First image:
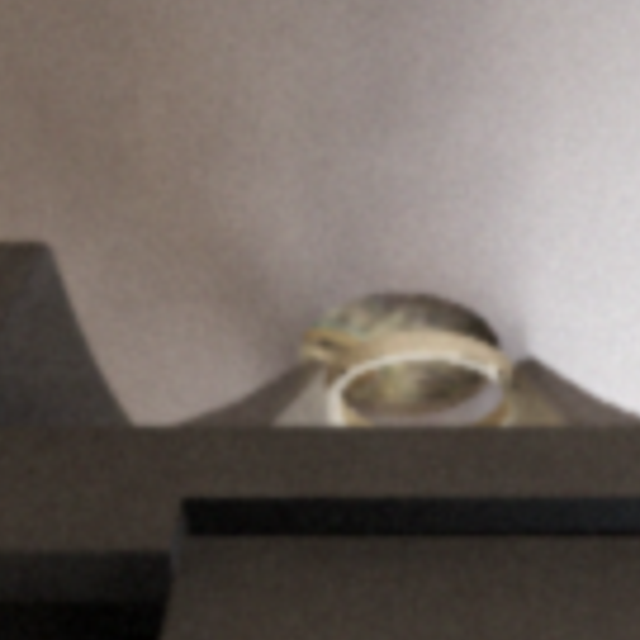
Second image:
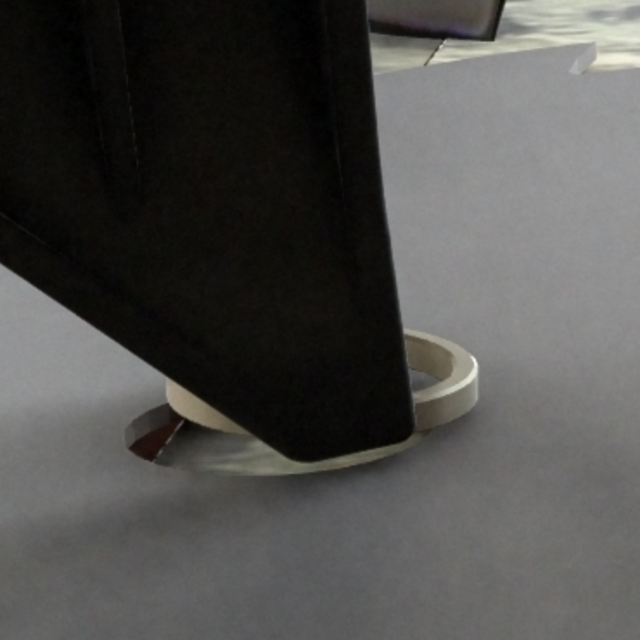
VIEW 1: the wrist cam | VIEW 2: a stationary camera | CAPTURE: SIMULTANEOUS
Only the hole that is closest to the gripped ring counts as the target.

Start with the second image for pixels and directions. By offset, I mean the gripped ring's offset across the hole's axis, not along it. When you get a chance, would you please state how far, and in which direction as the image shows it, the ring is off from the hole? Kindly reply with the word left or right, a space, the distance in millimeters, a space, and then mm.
right 4.3 mm

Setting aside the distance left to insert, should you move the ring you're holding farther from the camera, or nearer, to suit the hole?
Nearer

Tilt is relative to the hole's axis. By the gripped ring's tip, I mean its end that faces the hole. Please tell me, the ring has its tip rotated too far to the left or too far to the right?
Too far to the left.
